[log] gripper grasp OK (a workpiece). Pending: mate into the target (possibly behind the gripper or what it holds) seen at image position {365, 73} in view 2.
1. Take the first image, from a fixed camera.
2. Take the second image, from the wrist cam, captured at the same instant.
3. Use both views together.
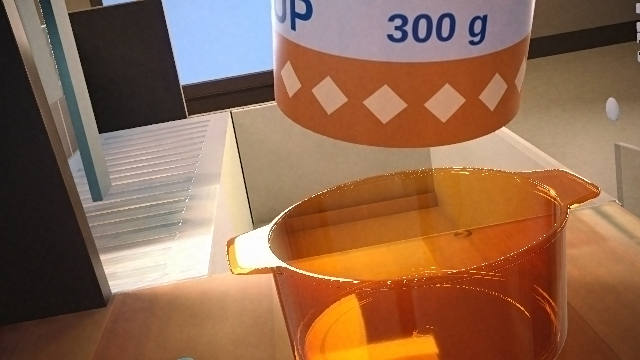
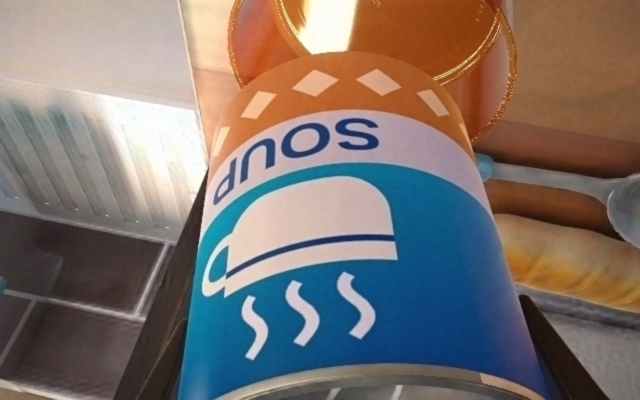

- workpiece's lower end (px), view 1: (395, 92)
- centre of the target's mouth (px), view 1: (410, 214)
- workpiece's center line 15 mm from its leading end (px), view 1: (398, 38)
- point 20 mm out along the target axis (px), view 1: (401, 146)
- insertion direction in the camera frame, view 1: [0.16, 0.94, 0.29]
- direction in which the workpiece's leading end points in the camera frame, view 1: [0.01, 0.86, 0.51]
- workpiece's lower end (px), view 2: (339, 159)
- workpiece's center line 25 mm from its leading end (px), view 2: (345, 232)
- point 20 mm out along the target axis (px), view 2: (353, 121)
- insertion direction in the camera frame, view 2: [0.21, -0.78, 0.59]
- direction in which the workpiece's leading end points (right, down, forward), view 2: [-0.03, -0.72, 0.70]
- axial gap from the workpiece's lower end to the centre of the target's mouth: 34.9 mm
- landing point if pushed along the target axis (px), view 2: (362, 71)
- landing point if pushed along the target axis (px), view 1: (411, 213)
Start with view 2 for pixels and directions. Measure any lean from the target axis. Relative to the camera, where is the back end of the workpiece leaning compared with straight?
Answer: Toward the camera
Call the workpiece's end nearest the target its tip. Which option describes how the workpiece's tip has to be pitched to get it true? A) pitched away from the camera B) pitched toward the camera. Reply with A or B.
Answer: B
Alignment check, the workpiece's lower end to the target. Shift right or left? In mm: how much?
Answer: right, 1.1 mm
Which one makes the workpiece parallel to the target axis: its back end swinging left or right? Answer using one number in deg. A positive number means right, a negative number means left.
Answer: -13
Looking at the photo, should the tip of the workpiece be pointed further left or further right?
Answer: It should be pointed further right.
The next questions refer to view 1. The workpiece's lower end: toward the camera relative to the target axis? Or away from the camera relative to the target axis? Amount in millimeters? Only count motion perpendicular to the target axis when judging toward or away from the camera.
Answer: away, 1.1 mm
